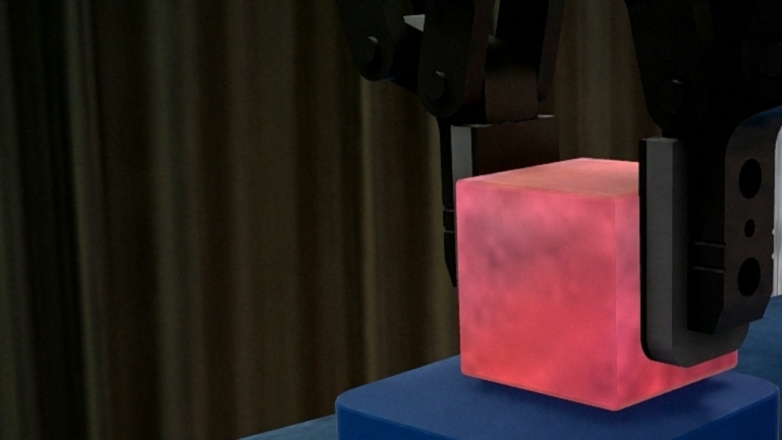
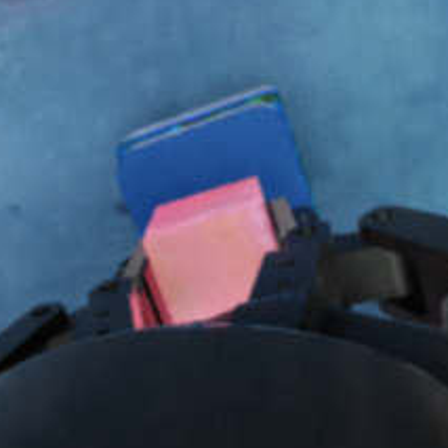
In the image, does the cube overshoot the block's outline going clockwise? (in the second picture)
Yes.

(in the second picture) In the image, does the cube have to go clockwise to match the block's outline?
No.

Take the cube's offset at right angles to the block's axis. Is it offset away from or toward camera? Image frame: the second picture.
Away

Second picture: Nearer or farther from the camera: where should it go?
nearer

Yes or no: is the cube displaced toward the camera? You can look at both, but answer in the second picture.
No
